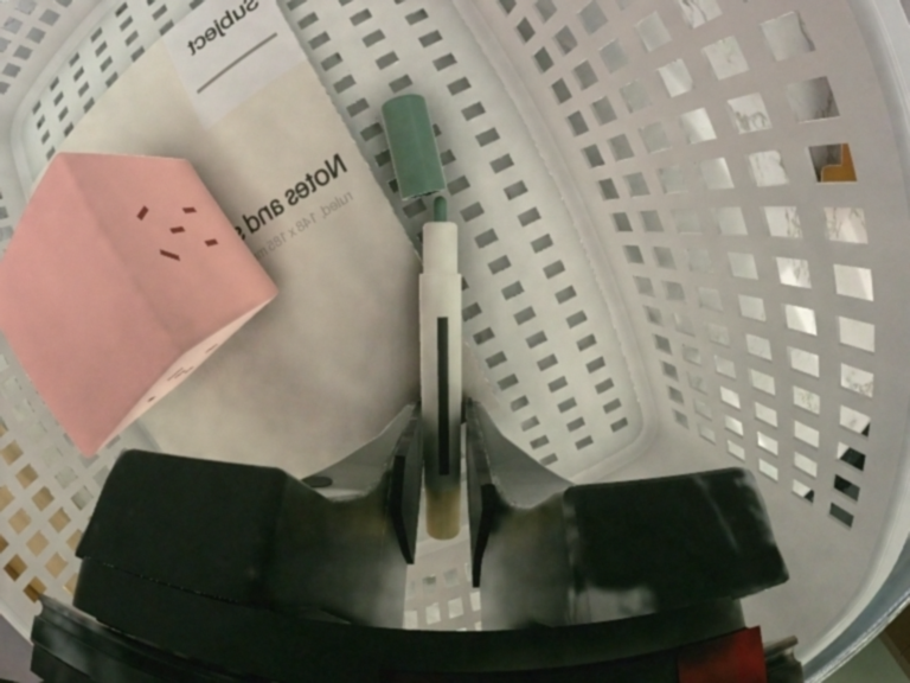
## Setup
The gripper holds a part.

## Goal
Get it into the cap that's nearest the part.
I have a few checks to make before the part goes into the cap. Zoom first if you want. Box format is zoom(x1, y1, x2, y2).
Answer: zoom(340, 140, 490, 290)
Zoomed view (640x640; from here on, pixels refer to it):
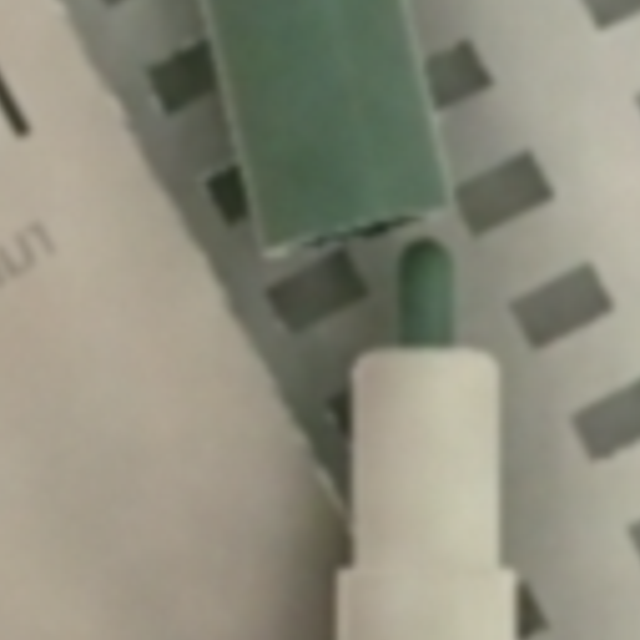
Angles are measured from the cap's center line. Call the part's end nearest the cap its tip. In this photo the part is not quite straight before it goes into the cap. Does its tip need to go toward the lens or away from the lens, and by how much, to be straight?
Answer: Toward the lens, 5°
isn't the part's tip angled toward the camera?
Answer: no
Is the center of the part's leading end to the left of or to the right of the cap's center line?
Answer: Right
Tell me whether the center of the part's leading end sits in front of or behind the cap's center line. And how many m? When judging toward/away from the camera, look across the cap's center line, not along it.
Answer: Can't tell exactly from this view: probably between 0.0120 m in front and 0.0070 m behind. I'd look again from closer, or from another side.
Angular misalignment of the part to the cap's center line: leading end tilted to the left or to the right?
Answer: Right
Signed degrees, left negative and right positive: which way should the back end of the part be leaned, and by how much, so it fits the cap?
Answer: +13°
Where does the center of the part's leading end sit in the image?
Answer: (426, 239)
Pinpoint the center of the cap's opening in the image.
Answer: (359, 232)
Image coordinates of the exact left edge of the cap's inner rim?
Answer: (286, 249)
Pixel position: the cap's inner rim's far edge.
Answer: (361, 236)
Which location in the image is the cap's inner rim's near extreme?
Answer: (356, 226)
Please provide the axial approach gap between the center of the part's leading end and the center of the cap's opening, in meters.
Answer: 0.0016
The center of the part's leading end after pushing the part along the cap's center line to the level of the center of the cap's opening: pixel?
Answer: (420, 216)
